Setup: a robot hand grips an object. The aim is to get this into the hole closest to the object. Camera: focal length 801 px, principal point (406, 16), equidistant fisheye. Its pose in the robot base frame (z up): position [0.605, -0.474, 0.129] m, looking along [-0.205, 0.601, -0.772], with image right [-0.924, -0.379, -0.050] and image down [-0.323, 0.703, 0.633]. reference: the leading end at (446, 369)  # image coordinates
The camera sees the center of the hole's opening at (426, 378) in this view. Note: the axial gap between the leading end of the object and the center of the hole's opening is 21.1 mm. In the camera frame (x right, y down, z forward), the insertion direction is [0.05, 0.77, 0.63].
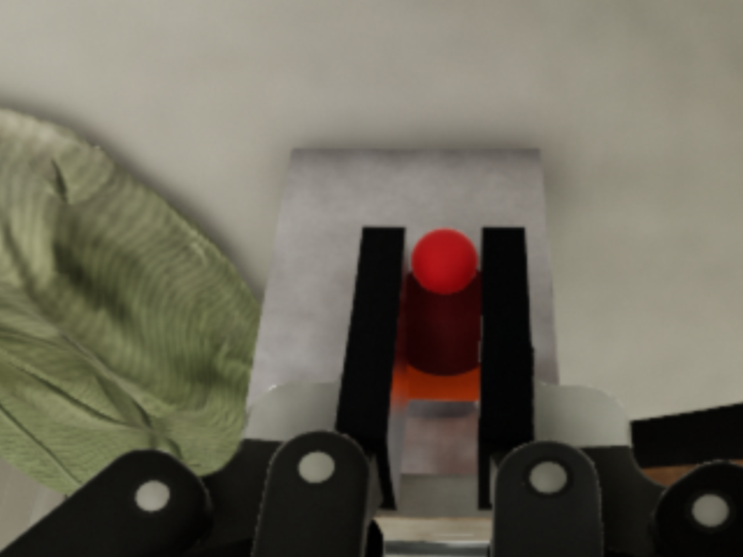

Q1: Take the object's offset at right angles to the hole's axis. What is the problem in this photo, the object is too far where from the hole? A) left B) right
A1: B
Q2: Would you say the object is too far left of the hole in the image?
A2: No
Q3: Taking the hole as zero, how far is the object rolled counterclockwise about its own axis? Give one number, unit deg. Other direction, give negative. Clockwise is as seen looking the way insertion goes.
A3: -1
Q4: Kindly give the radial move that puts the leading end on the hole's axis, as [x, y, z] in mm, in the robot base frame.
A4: [3.8, 1.8, -8.1]
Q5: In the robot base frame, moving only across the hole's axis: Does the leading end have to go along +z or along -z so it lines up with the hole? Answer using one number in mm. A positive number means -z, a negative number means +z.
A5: 8
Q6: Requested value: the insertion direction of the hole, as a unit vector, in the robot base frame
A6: [-0.42, 0.91, 0.00]
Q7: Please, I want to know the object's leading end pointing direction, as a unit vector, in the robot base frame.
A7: [-0.42, 0.88, 0.23]
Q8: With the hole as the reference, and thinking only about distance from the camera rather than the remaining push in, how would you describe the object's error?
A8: Closer to the camera than the target
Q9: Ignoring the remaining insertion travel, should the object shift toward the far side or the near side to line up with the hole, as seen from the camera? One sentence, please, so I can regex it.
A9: It should shift toward the far side.
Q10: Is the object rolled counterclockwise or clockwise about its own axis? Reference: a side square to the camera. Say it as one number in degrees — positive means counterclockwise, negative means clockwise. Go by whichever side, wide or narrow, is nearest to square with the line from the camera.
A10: -3
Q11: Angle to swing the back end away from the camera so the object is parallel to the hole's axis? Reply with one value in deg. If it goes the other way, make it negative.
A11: -13
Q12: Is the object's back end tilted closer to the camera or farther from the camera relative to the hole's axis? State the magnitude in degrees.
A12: farther, 13°
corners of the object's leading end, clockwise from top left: (396, 335), (499, 337), (500, 406), (388, 403)
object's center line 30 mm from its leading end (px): (444, 240)
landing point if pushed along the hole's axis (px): (446, 415)
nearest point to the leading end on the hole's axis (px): (423, 328)
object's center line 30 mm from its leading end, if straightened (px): (444, 277)
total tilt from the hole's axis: 13°
